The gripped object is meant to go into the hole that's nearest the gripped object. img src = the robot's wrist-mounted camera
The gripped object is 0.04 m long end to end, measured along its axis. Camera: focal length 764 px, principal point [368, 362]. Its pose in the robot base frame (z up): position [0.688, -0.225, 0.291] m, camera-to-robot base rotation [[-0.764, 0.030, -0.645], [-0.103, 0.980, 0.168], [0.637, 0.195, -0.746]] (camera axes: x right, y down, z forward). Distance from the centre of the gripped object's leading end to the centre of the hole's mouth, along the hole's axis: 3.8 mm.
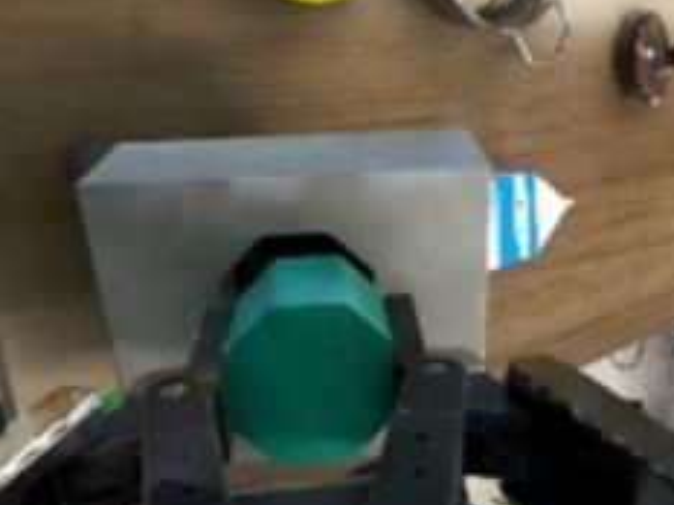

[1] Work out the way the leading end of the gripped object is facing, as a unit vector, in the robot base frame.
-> [-0.55, -0.22, -0.80]

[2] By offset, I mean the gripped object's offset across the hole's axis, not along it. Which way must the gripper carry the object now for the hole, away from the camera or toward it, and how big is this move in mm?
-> Toward the camera, 3.6 mm.

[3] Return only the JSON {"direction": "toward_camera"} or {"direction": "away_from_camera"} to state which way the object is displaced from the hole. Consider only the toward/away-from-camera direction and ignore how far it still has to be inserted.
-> {"direction": "away_from_camera"}

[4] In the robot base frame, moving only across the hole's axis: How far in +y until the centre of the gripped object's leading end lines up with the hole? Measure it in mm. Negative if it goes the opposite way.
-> -3.4

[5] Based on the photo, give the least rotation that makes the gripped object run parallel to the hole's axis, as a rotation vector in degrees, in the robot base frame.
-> [-5, 1, 3]

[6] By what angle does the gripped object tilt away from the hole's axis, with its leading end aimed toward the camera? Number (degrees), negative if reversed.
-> -6

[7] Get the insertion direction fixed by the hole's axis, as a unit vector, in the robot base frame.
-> [-0.55, -0.33, -0.77]

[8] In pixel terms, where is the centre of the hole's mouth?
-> [299, 305]

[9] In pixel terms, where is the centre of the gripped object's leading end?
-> [311, 325]

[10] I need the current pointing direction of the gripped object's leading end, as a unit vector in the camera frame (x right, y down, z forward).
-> [-0.06, -0.39, 0.92]

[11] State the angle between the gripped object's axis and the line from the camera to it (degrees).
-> 20°

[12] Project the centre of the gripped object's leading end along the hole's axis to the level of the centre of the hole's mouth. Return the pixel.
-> [312, 319]
